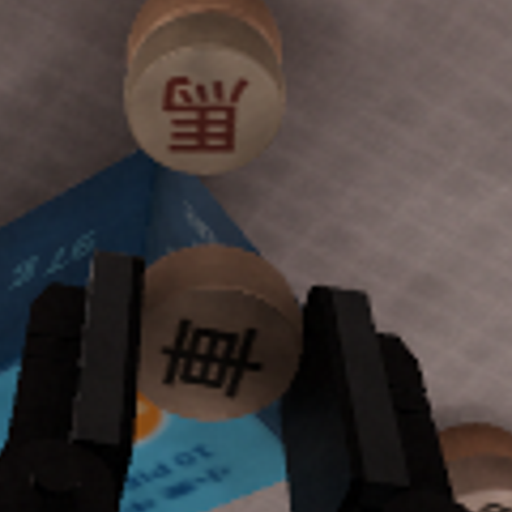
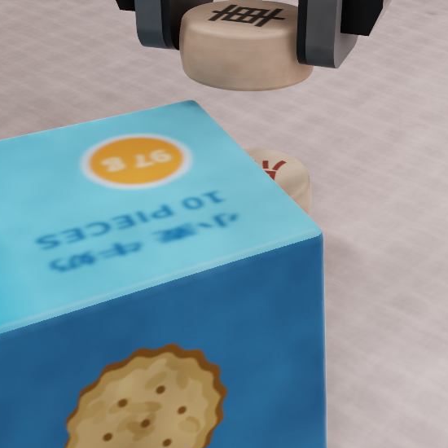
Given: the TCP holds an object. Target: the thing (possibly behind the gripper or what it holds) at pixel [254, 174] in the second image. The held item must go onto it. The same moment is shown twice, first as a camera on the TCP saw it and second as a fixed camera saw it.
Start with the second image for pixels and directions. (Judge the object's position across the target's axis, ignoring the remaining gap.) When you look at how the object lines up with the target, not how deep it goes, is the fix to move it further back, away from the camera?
Yes
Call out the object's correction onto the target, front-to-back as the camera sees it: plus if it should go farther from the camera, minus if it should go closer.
+12.8 mm
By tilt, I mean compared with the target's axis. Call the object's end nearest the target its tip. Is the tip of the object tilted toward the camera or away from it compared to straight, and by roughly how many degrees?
Toward the camera, 6.7°
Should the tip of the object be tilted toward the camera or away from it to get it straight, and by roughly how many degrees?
Away from the camera, 6.7°
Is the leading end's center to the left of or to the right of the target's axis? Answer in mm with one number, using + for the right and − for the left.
-1.3
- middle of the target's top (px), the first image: (205, 115)
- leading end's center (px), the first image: (210, 311)
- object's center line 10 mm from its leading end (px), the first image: (212, 356)
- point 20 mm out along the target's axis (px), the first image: (208, 196)
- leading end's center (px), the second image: (248, 71)
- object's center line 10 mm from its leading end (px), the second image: (248, 17)
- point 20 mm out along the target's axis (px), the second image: (254, 90)
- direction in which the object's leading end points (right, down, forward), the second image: [-0.01, 0.87, 0.50]
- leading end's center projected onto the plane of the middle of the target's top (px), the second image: (248, 206)
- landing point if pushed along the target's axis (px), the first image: (206, 180)
